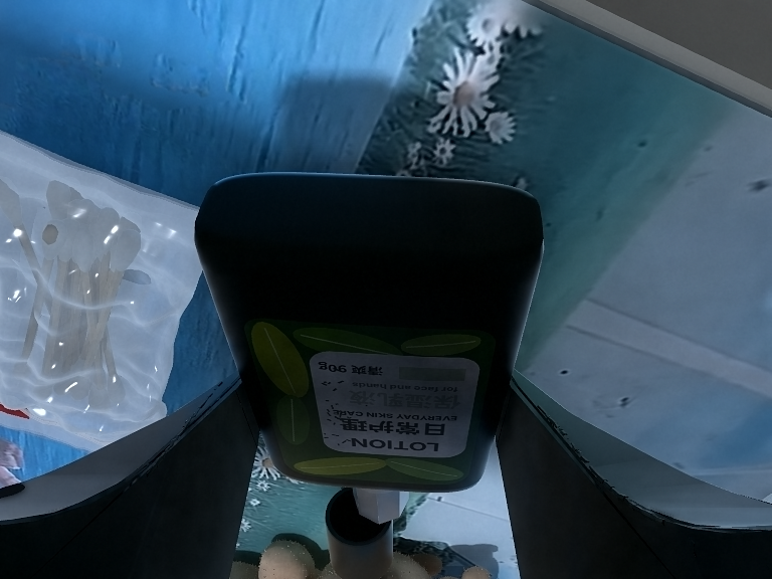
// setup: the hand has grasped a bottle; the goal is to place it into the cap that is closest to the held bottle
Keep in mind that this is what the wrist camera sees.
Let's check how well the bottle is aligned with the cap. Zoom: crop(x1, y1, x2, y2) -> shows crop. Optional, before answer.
crop(240, 340, 470, 570)
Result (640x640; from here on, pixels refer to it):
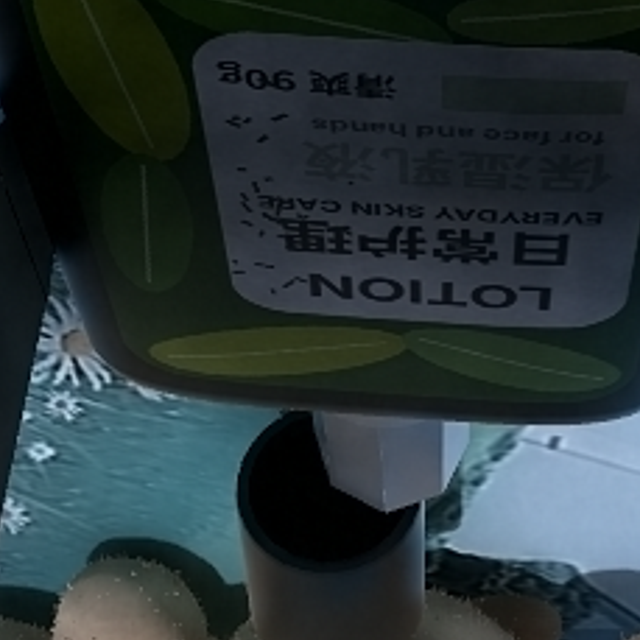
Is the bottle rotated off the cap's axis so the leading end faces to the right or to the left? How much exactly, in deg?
right, 1°
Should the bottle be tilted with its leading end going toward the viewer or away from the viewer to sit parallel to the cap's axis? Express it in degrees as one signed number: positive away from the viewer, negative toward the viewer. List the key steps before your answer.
Leading end at (391, 435)
50 mm back along its center line: (381, 201)
If it were straight, that would be at (382, 125)
The difference has a component of 70.6 px toward the viewer
At about 8.72 px/mm, that's 70.6 / 8.72 = 8.1 mm
Its back end leans asin(8.1 / 50) = 9° that way, so its leading end points away from the viewer
Final answer: -9
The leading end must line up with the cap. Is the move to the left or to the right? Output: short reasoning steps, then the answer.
Leading end at (391, 435), cap at (329, 484)
Gap along the axis ≈ 9.4 mm
Pushed straight in, it lands at (392, 482)
Its miss has a component of 63.0 px to the right
Scale that way ≈ 8.94 px/mm
Offset = 63.0 / 8.94 = 7.0 mm
Final answer: left
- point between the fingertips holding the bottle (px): (373, 55)
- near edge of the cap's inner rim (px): (332, 561)
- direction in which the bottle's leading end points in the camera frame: [0.01, 0.66, 0.75]
